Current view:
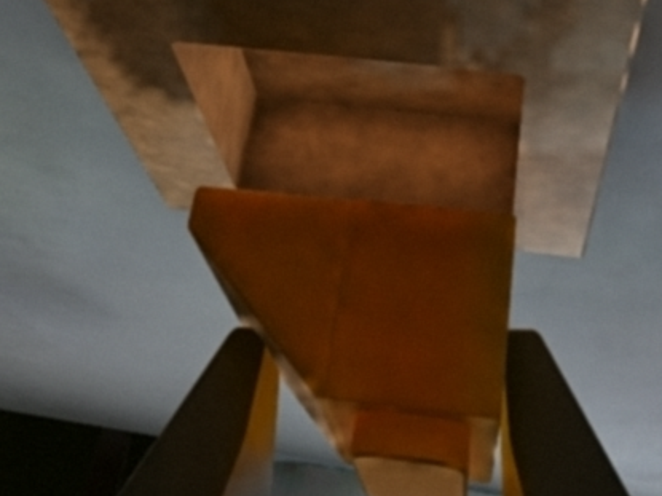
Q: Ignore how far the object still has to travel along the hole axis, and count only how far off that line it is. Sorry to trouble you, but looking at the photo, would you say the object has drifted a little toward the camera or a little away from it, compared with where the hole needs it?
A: away

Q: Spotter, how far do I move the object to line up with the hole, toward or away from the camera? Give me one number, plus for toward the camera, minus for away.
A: +3.0 mm

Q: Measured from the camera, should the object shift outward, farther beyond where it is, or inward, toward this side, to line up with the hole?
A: Inward

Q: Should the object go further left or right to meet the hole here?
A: left

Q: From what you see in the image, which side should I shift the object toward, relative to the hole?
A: The left
